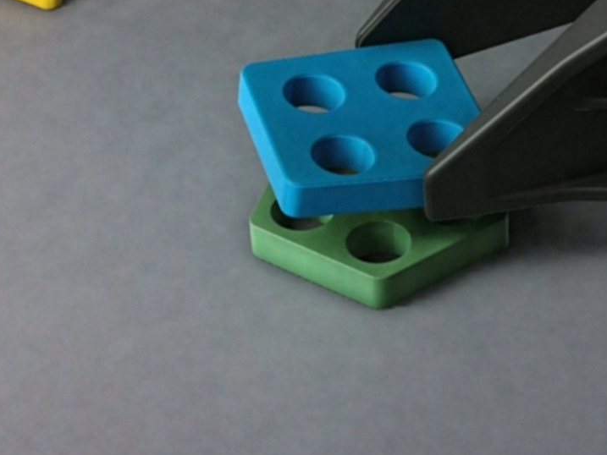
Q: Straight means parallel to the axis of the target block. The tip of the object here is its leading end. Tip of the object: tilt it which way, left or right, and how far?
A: 8° to the right
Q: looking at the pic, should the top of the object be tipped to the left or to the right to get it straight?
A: left
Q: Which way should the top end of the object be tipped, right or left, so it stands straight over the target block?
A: It should be tipped left.
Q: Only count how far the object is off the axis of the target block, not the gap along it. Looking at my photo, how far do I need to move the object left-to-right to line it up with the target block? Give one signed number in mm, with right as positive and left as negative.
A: +2.0 mm
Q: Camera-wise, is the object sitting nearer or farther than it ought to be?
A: farther
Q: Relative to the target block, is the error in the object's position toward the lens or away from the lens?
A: Away from the lens
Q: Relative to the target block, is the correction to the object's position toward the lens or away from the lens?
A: Toward the lens
